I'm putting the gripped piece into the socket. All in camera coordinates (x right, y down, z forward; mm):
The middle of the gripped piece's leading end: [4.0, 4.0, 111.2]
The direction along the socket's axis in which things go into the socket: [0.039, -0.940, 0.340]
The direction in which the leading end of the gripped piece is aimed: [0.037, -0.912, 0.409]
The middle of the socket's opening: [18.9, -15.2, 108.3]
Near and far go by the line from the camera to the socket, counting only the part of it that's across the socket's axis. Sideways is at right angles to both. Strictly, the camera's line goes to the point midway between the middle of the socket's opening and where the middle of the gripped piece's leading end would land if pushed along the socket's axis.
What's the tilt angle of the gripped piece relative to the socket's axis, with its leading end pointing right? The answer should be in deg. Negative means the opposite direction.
-0.5

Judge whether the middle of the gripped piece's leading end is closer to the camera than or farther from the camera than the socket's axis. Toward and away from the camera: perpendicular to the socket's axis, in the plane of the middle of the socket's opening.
farther

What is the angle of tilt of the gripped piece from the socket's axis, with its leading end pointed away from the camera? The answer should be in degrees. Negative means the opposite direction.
+4.2

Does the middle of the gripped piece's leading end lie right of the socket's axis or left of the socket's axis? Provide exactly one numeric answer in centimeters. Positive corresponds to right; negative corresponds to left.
-1.51
